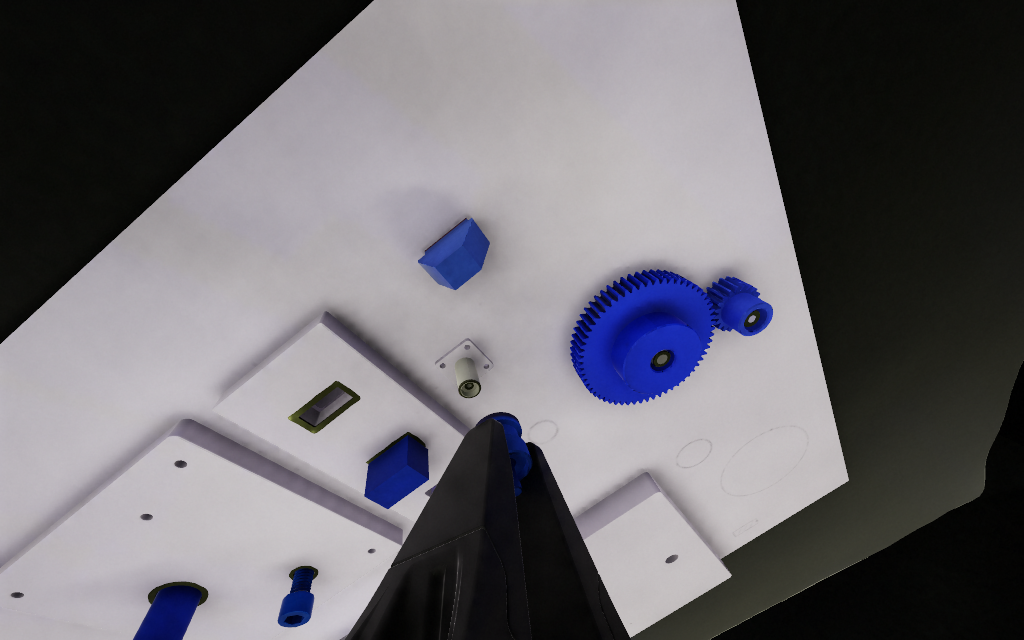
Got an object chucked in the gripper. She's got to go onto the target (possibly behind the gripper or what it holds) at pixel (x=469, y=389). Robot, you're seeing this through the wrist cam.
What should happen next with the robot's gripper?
Shift the object 5.4 mm to the left and 3.5 mm away from the viewer. Then guide it straight on.
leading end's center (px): (496, 429)
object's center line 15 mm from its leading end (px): (508, 469)
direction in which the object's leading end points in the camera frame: [-0.25, -0.46, 0.85]
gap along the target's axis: 25.6 mm
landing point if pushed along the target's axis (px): (482, 378)
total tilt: 2°
